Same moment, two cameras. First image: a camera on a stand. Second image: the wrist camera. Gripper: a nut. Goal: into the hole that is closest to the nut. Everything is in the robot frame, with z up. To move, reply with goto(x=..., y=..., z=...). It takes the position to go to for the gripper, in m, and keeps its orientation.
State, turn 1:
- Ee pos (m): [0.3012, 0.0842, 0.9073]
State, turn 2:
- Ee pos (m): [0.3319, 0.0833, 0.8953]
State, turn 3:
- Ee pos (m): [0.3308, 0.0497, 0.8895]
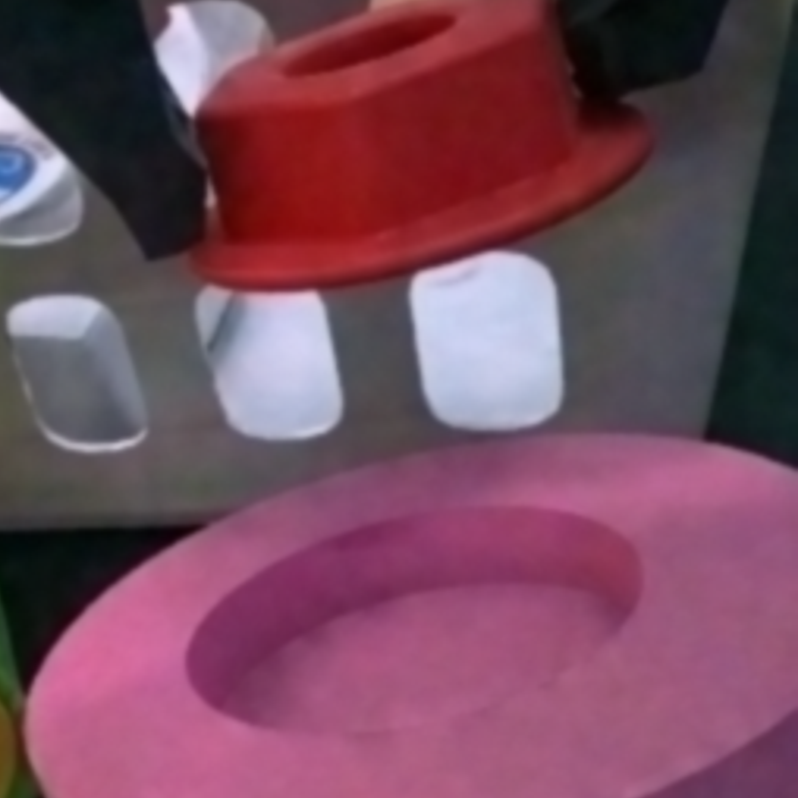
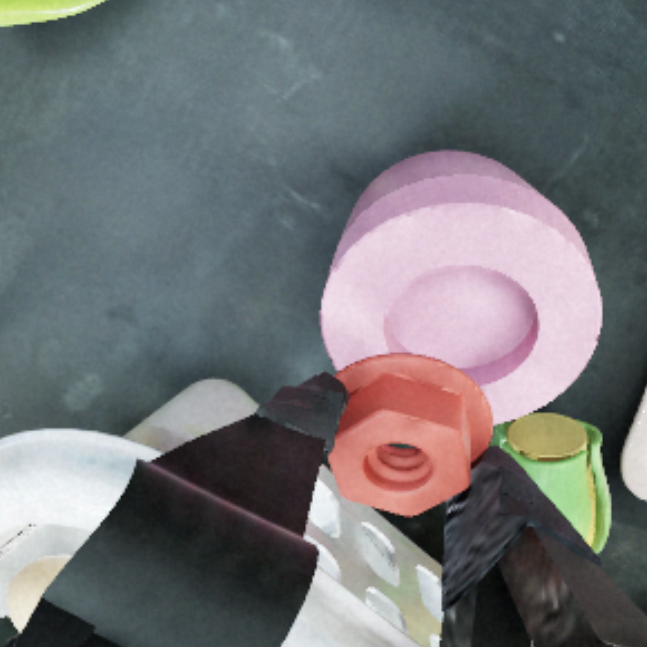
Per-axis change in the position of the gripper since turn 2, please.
[-0.0011, -0.0336, -0.0058]
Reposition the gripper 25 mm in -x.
goto(x=0.3058, y=0.0497, z=0.8895)
